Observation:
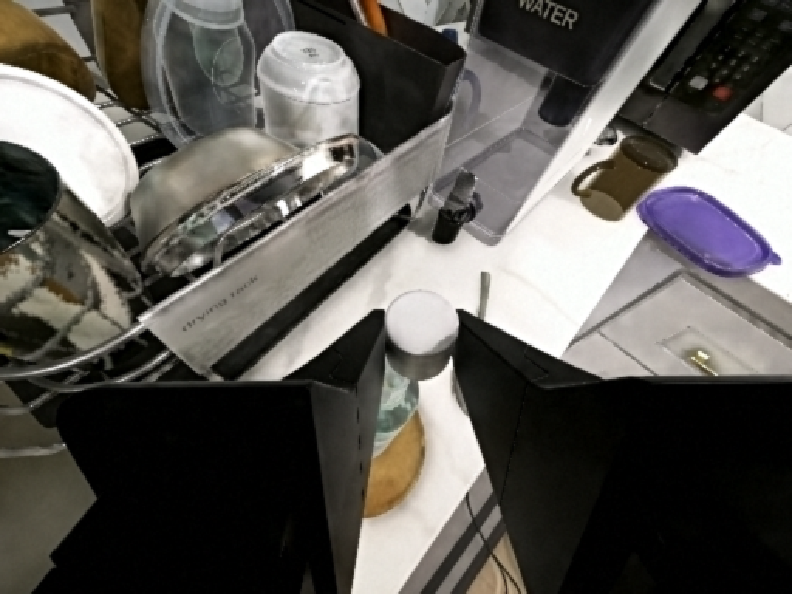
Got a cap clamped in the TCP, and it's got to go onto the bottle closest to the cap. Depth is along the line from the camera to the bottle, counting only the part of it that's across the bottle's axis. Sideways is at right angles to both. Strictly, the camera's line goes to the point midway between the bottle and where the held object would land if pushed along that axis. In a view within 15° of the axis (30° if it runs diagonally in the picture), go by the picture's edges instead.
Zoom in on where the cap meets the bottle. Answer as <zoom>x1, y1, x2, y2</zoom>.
<zoom>310, 270, 470, 430</zoom>
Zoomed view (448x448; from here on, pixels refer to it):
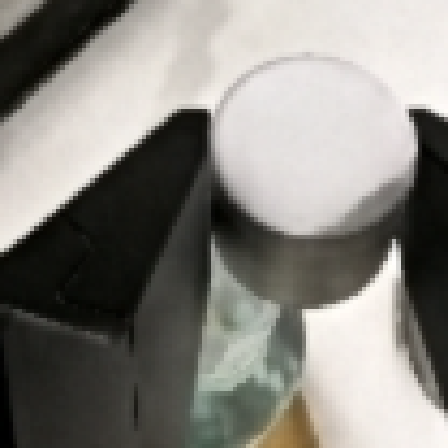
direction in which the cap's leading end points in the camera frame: [0.00, 0.54, 0.84]
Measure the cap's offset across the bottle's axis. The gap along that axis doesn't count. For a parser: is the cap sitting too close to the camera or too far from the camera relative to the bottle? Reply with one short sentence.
It is too far from the camera.
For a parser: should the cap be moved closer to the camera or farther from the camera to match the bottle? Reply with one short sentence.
It should be moved closer to the camera.
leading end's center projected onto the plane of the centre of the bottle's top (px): (276, 267)
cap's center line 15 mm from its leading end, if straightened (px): (331, 166)
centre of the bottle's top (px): (226, 278)
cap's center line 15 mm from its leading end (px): (309, 165)
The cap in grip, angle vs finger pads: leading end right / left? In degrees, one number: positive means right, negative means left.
1
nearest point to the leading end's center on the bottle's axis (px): (246, 231)
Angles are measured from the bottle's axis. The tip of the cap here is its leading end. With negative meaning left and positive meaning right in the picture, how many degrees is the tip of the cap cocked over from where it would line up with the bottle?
9°
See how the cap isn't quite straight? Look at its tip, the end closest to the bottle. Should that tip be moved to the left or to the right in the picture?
Left
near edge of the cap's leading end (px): (264, 301)
